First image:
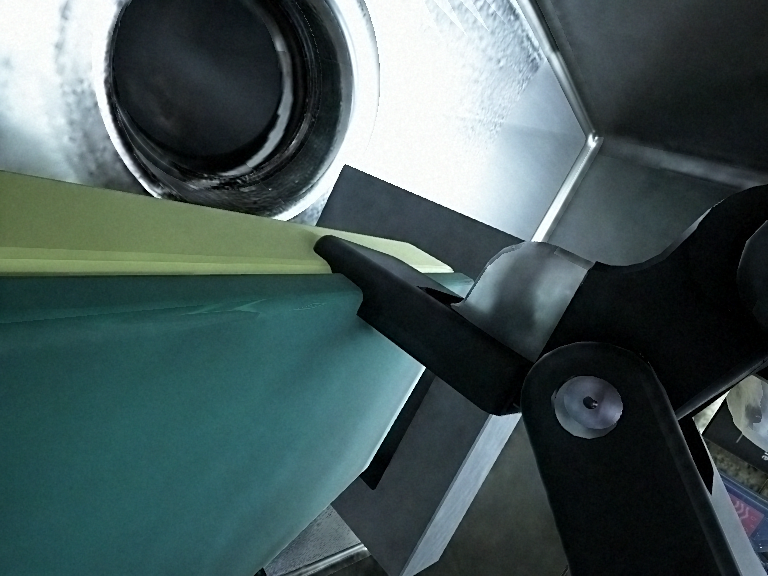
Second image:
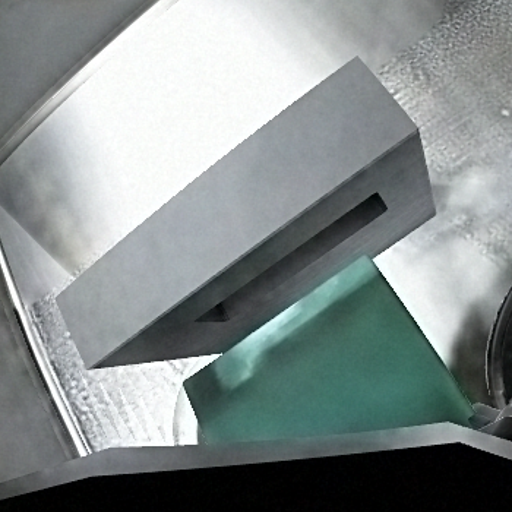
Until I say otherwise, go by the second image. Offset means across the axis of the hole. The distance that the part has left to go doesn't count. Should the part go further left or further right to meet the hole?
right

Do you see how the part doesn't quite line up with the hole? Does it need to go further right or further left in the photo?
It needs to go further right.

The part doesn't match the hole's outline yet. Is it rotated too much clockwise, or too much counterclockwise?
It's rotated too much clockwise.

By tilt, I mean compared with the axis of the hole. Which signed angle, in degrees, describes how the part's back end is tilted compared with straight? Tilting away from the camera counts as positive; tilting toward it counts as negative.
-19.2°

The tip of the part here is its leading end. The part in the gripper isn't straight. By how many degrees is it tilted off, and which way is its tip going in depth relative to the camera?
19.2°, tip away from the camera

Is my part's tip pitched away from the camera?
Yes.
